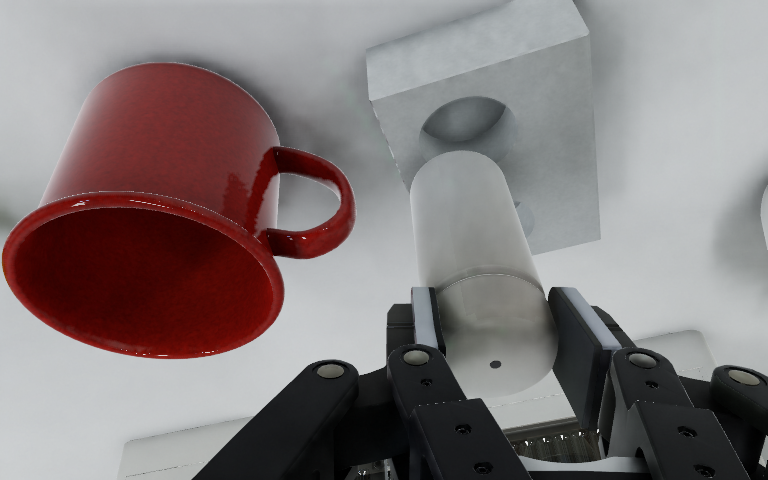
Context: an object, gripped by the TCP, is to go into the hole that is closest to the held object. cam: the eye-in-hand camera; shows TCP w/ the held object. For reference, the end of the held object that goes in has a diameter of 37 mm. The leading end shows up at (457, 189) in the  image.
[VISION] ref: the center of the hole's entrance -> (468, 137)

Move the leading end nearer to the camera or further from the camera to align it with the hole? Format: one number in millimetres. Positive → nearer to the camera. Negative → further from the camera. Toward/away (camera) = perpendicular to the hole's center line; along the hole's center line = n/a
14
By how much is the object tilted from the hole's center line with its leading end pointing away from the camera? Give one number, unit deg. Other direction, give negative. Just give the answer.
11.2
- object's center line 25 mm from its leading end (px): (465, 228)
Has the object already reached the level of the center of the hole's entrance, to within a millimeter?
no
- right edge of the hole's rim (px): (517, 125)
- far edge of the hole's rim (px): (474, 172)
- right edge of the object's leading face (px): (503, 178)
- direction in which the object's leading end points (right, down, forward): [-0.02, -0.62, 0.78]
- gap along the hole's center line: 12 mm
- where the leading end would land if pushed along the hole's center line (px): (453, 169)
